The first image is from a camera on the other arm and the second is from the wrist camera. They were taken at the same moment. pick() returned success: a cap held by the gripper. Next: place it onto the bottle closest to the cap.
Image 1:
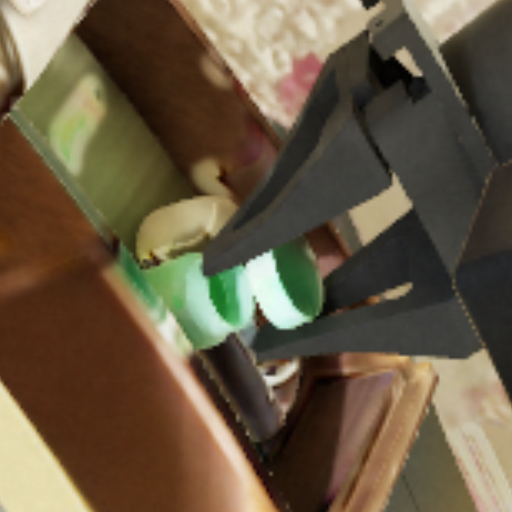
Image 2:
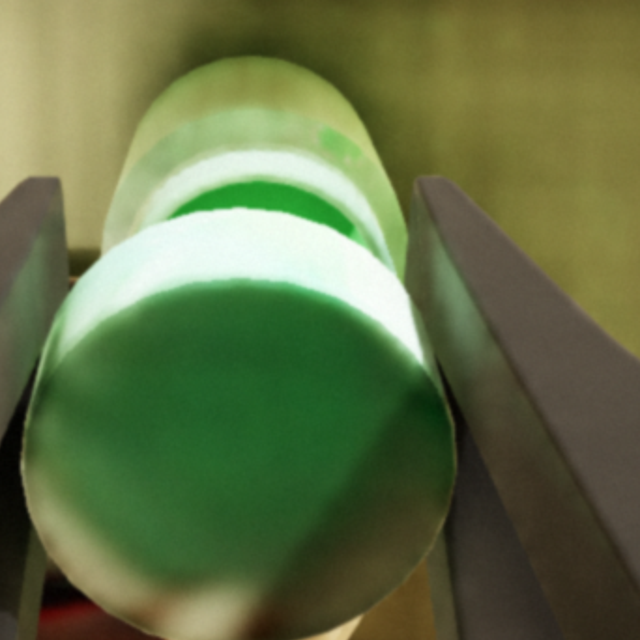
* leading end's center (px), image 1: (272, 281)
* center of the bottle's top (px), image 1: (231, 290)
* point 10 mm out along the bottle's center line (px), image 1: (252, 282)
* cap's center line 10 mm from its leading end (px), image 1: (296, 270)
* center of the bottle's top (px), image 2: (257, 305)
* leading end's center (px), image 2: (237, 384)
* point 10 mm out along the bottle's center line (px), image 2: (259, 347)
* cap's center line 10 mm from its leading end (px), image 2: (239, 465)
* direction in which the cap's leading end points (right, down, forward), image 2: [-0.01, -0.28, 0.96]
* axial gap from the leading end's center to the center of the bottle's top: 18 mm
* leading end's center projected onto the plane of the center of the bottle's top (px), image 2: (237, 305)
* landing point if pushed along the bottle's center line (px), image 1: (233, 294)
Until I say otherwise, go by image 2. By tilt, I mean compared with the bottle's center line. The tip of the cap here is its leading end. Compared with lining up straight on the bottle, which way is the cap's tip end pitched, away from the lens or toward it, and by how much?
Toward the lens, 10°
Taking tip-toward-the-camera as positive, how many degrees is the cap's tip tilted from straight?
10 degrees
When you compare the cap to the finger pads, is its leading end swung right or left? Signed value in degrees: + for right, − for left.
0
